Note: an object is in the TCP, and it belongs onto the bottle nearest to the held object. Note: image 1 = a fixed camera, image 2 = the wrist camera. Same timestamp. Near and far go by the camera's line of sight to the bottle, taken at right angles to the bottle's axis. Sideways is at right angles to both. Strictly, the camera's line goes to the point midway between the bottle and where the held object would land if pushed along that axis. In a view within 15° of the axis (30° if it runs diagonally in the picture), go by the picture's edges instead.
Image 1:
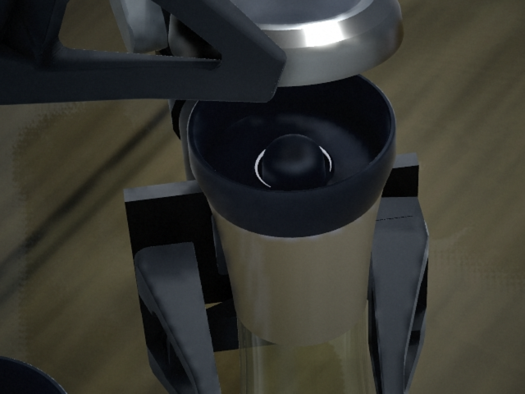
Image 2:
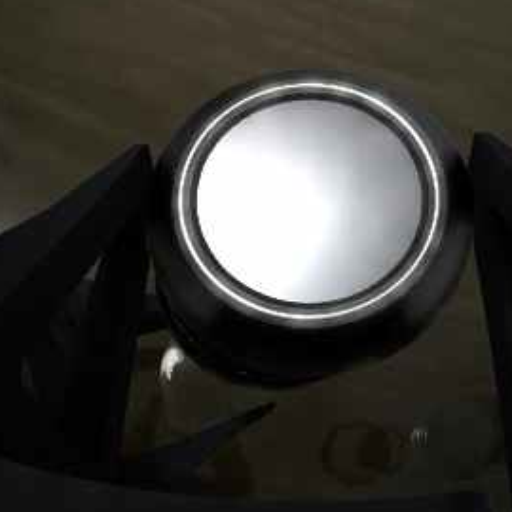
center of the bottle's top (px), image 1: [291, 123]
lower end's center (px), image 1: [286, 37]
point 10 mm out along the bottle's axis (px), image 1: [289, 96]
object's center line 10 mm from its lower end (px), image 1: [284, 3]
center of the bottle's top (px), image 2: [278, 268]
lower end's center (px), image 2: [309, 217]
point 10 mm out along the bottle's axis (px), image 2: [286, 254]
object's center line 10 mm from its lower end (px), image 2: [309, 198]
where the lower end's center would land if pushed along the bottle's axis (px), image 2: [280, 268]
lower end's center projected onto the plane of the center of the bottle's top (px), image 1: [290, 124]
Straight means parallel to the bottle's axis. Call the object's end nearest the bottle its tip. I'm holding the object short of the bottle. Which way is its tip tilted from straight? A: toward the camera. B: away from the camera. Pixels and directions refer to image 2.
B
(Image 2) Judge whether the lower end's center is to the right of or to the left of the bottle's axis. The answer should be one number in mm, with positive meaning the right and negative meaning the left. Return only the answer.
0.5
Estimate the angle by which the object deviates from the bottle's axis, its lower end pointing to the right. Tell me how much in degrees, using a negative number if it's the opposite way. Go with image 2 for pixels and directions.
10
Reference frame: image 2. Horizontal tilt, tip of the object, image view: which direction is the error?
Right
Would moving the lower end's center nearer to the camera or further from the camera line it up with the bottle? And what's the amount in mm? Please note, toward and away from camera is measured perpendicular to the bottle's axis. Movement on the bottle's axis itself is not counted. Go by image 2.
0.3 mm nearer
